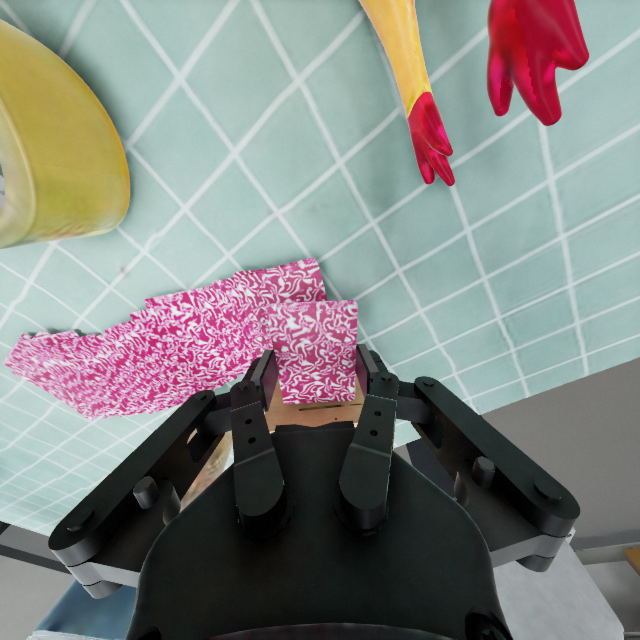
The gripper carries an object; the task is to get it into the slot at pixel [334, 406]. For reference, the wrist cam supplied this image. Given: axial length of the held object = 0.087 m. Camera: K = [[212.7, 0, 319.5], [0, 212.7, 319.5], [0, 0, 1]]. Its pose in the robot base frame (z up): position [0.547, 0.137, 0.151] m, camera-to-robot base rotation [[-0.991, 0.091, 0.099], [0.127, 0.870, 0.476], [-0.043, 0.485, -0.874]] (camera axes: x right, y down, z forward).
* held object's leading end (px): (319, 402)
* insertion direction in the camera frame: [0.13, 0.87, 0.48]
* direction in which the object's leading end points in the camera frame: [0.06, 0.88, 0.47]
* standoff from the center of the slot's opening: 3 mm
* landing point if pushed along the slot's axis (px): (319, 404)
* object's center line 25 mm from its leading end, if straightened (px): (314, 379)
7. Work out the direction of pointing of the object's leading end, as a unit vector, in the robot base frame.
[0.07, 1.00, 0.02]
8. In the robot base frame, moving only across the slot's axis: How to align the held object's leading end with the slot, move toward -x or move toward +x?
-x
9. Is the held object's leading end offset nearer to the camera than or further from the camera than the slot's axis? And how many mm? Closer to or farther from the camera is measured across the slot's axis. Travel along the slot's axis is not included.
4 mm further
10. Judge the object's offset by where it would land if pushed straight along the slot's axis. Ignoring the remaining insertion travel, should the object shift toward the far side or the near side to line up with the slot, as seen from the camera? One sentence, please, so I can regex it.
It should shift toward the near side.
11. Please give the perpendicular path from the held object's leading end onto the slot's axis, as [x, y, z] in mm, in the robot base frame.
[-11.9, 0.0, 1.9]
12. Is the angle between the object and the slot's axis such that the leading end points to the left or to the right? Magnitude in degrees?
4.1° left
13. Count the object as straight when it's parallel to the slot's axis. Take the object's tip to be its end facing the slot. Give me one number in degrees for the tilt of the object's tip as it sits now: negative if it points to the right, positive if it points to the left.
+4.1°
